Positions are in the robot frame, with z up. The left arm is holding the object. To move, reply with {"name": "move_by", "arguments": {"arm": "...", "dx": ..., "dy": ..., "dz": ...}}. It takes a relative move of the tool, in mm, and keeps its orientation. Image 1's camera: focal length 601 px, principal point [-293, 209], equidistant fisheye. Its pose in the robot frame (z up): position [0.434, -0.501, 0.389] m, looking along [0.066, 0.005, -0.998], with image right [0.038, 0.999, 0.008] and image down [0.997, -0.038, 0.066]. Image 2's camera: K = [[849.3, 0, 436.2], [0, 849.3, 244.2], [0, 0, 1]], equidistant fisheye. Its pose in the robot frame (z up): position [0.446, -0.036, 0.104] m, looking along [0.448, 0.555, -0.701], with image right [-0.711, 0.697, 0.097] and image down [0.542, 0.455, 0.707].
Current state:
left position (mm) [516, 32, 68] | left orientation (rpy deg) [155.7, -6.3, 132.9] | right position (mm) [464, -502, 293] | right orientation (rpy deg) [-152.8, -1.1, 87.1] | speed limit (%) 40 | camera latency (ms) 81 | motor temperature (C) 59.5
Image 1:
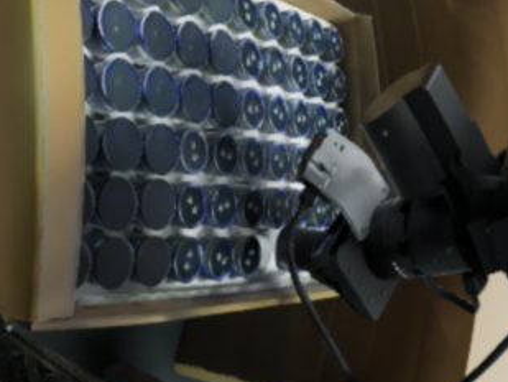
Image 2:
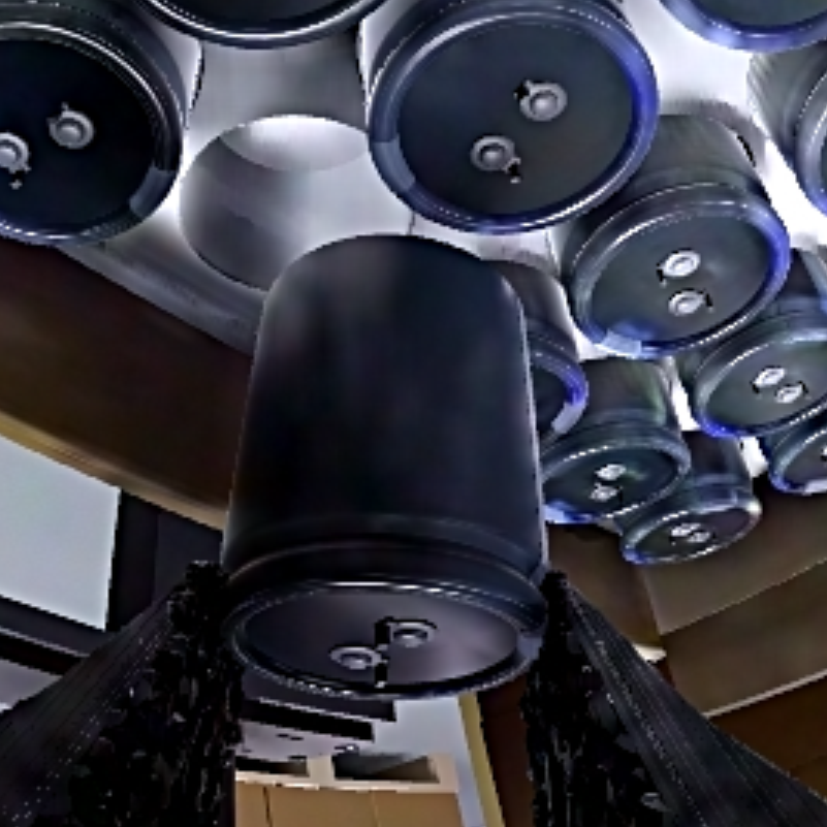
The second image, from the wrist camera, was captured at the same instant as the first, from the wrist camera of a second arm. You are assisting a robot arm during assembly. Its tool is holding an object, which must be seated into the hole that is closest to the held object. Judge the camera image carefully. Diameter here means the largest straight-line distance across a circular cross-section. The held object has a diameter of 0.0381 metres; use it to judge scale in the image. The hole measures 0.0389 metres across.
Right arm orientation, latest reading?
[-152.8, -1.1, 87.1]
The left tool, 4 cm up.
{"name": "move_by", "arguments": {"arm": "left", "dx": 0, "dy": 0, "dz": 40}}
